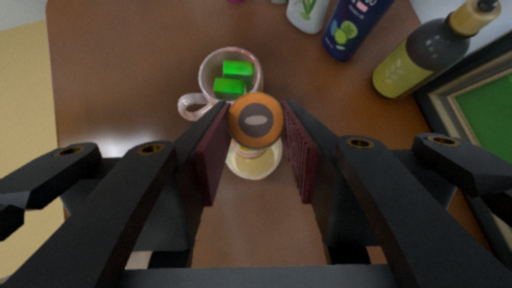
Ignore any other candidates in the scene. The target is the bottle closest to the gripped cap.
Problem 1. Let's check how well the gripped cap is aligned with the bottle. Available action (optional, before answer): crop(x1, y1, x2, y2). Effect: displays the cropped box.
crop(210, 80, 310, 180)
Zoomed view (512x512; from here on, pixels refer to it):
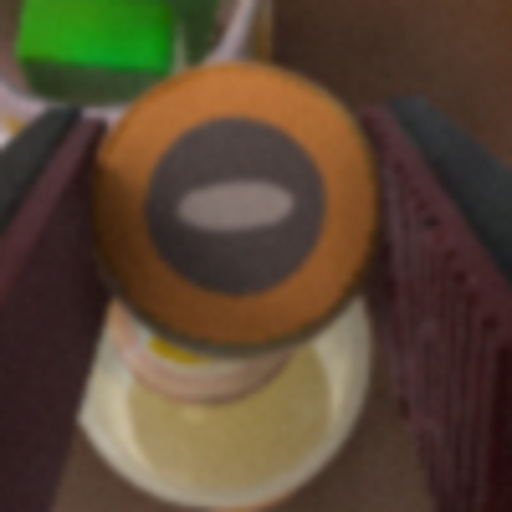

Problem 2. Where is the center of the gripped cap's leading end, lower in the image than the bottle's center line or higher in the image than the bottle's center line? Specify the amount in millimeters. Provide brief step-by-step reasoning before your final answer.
Bottom at [237, 227], bottle at [204, 300]
Gap along the axis ≈ 51.5 mm
Pushed straight on, it lands at [244, 315]
Its miss has a component of 15.7 px toward the bottom of the picture
Scale that way ≈ 5.76 px/mm
Offset = 15.7 / 5.76 = 2.7 mm
So: 2.7 mm lower
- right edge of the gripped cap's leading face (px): [373, 226]
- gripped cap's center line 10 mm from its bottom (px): [236, 212]
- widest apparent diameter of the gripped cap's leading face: 273 px
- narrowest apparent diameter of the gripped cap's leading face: 268 px
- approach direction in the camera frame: [0.02, 0.19, 0.98]
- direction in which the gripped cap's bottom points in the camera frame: [0.01, 0.06, 1.00]
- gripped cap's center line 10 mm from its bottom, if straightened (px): [234, 200]
